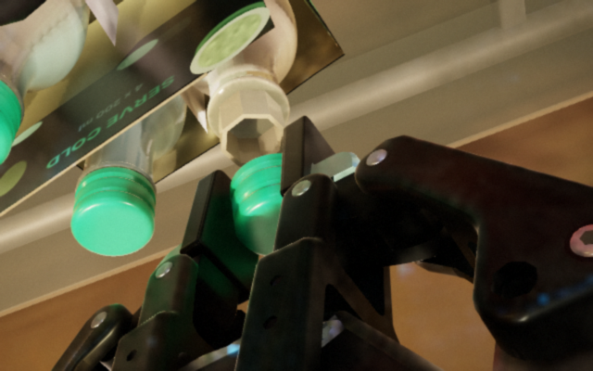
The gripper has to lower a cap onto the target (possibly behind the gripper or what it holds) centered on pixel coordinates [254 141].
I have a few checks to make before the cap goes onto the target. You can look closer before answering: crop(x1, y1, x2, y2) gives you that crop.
crop(170, 90, 330, 250)
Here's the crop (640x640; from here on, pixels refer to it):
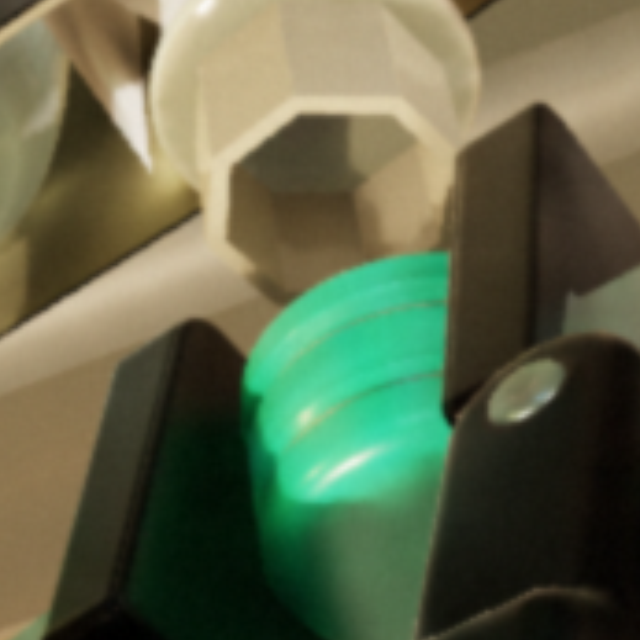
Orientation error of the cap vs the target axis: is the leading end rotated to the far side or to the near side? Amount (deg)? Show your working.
Leading end at (416, 382)
10 mm back along its center line: (438, 484)
If it were straight, that would be at (436, 475)
The difference has a component of 8.8 px to the far side
At about 10.6 px/mm, that's 8.8 / 10.6 = 0.8 mm
Its rear end leans asin(0.8 / 10) = 5° that way, so its leading end points to the near side
Answer: 5 degrees to the near side
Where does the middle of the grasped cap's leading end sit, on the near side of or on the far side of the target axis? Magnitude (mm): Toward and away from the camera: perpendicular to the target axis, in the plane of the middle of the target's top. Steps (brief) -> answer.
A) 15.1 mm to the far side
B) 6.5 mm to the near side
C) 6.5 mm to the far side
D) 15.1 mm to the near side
Leading end at (416, 382), target at (337, 204)
Gap along the axis ≈ 14.0 mm
Pushed straight on, it lands at (391, 264)
Its miss has a component of 69.5 px to the far side
Scale that way ≈ 10.62 px/mm
Offset = 69.5 / 10.62 = 6.5 mm
Answer: C
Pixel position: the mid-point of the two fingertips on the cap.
(416, 341)
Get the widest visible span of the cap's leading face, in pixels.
356
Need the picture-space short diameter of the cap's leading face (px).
248
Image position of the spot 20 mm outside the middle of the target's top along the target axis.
(369, 376)
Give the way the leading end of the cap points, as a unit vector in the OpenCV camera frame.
[-0.17, -0.70, 0.69]
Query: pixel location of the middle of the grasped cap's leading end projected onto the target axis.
(359, 321)
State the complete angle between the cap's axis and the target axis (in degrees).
5
